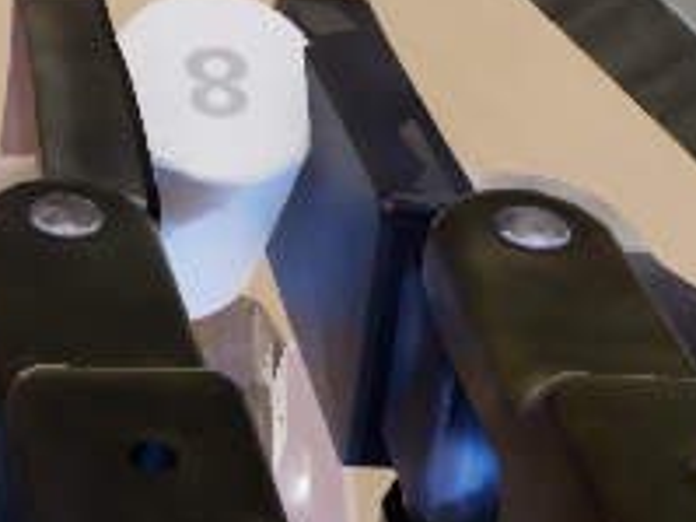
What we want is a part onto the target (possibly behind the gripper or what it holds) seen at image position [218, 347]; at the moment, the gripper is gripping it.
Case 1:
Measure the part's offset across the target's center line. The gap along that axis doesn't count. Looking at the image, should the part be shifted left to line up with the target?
No

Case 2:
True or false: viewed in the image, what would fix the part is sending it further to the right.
True

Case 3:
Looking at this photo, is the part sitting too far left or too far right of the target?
It's sitting too far left.

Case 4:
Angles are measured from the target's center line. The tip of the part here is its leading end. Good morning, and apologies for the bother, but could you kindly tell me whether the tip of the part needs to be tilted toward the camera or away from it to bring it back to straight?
Toward

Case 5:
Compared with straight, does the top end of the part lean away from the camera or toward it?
toward

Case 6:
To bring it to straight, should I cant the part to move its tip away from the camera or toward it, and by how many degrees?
Tip toward the camera, 5°

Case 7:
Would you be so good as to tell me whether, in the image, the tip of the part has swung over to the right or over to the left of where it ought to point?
It has swung 12° over to the left.

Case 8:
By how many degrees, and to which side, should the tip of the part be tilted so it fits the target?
12° to the right

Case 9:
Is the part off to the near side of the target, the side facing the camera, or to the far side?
near

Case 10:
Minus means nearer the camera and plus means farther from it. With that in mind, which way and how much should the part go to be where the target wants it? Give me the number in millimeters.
+2.8 mm
